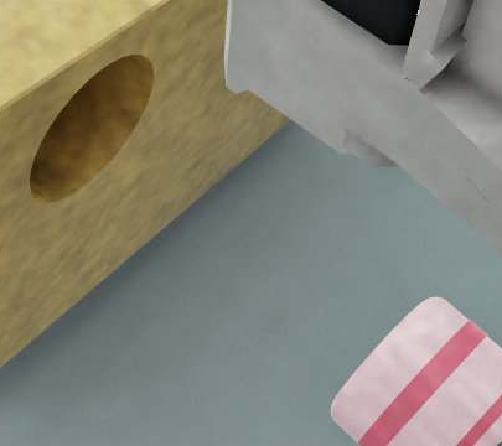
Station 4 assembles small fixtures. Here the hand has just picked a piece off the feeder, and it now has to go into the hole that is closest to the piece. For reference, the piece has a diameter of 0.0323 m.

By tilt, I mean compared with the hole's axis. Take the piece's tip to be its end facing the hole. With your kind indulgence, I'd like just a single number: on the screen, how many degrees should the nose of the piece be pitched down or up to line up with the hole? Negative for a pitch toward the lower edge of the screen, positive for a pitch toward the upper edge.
-4°
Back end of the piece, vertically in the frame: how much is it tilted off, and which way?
4°, down
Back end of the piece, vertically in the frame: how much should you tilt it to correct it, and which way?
4°, up
